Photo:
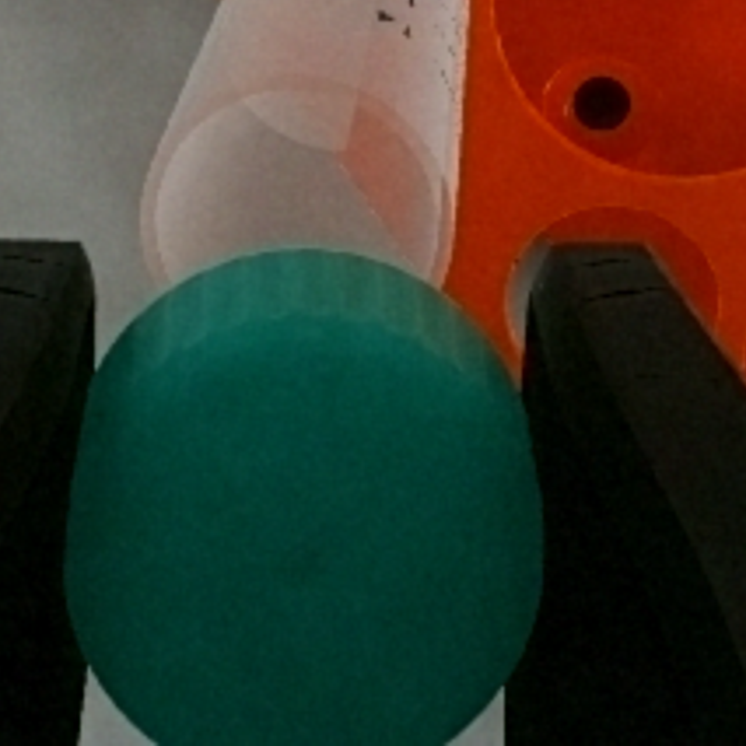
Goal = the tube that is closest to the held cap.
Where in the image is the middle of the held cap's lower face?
(301, 475)
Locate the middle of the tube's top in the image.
(295, 226)
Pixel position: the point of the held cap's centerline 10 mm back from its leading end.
(305, 558)
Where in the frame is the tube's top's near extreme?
(332, 78)
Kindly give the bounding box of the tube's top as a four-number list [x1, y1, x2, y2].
[140, 75, 453, 373]
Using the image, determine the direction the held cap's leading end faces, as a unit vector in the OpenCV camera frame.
[-0.04, -0.04, 1.00]
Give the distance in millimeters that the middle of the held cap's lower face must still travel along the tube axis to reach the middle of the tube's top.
20.1 mm
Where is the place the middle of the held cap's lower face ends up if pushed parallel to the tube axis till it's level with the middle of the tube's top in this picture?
(340, 298)
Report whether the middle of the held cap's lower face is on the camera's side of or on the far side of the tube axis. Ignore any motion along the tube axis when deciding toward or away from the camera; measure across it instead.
far side
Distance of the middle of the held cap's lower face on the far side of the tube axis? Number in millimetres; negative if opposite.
3.3
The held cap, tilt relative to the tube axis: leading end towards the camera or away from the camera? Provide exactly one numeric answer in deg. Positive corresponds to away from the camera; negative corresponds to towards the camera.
9
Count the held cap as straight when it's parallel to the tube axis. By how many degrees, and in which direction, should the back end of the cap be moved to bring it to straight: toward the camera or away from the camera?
9°, away from the camera
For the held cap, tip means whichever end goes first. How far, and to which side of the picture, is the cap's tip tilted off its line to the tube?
5° to the left
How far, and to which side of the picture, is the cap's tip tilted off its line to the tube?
5° to the left
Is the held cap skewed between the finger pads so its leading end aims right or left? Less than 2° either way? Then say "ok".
ok
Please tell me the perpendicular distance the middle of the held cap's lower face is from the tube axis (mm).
4.6 mm
